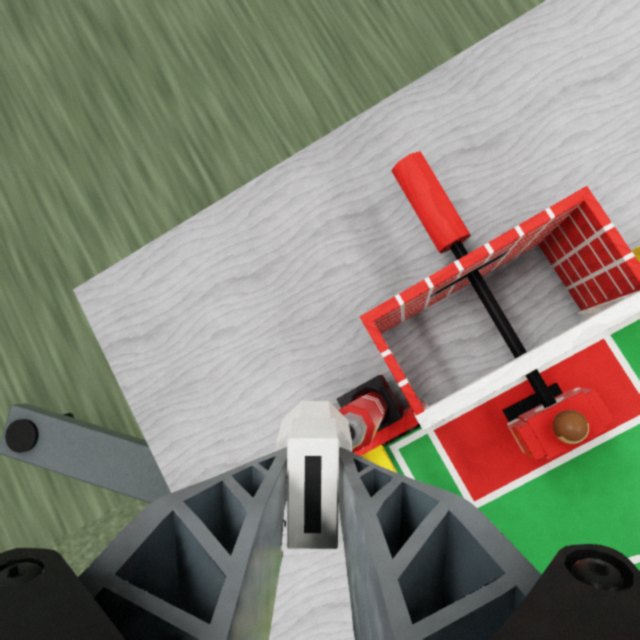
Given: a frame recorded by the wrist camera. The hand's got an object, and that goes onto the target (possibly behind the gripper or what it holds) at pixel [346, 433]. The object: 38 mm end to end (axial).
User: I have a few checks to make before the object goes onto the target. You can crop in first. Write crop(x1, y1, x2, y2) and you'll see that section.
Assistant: crop(240, 320, 410, 490)
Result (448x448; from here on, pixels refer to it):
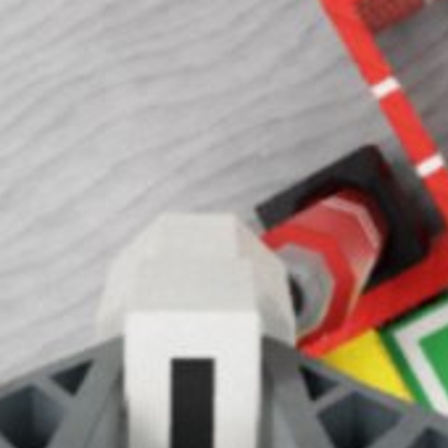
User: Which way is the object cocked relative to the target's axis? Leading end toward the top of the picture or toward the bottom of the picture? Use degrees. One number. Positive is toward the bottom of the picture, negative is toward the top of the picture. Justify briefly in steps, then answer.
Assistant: Leading end at (197, 298)
30 mm back along its center line: (193, 416)
If it were straight, that would be at (130, 343)
The difference has a component of 73.5 px toward the bottom of the picture
At about 14.14 px/mm, that's 73.5 / 14.14 = 5.2 mm
Its back end leans asin(5.2 / 30) = 10° that way, so its leading end points toward the top of the picture
Answer: -10
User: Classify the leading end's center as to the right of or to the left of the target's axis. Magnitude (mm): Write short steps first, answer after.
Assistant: Leading end at (197, 298), target at (280, 299)
Gap along the axis ≈ 1.8 mm
Pushed straight on, it lands at (200, 296)
Its miss has a component of 80.1 px to the left
Scale that way ≈ 10.61 px/mm
Offset = 80.1 / 10.61 = 7.5 mm
Answer: 7.5 mm left
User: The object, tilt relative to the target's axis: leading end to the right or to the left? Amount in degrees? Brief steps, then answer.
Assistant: Leading end at (197, 298)
30 mm back along its center line: (193, 416)
If it were straight, that would be at (130, 343)
The difference has a component of 60.8 px to the right
At about 13.63 px/mm, that's 60.8 / 13.63 = 4.5 mm
Its back end leans asin(4.5 / 30) = 9° that way, so its leading end points to the left
Answer: 9 deg left
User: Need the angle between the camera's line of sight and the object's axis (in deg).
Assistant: 16
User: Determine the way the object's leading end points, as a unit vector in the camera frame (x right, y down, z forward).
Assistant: [0.00, -0.08, 1.00]
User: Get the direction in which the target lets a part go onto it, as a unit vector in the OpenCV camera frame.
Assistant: [0.15, 0.09, 0.98]
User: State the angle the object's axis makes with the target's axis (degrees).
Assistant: 13
